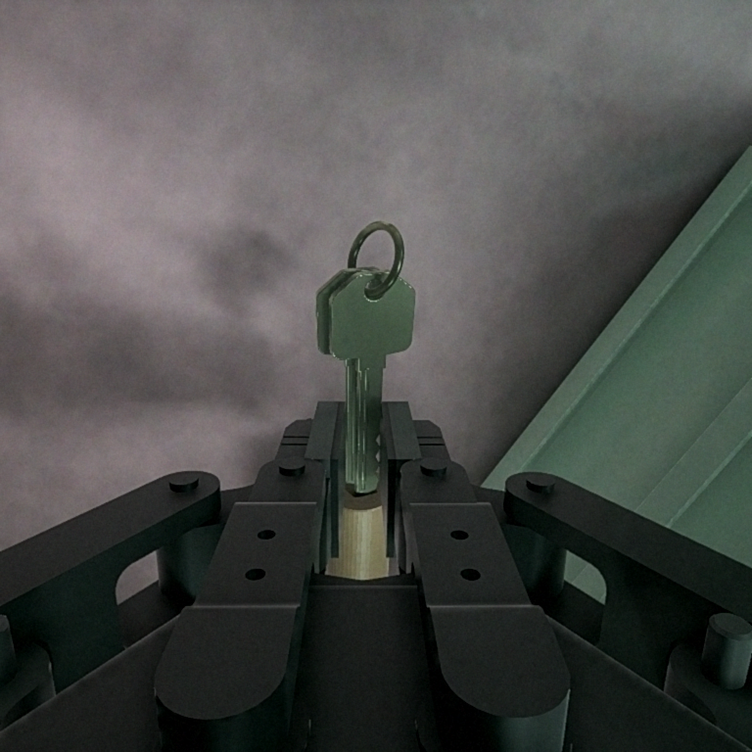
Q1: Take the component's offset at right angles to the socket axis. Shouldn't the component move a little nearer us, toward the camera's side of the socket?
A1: No
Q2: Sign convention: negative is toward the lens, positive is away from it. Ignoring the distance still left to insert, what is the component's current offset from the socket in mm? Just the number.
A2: -8.4
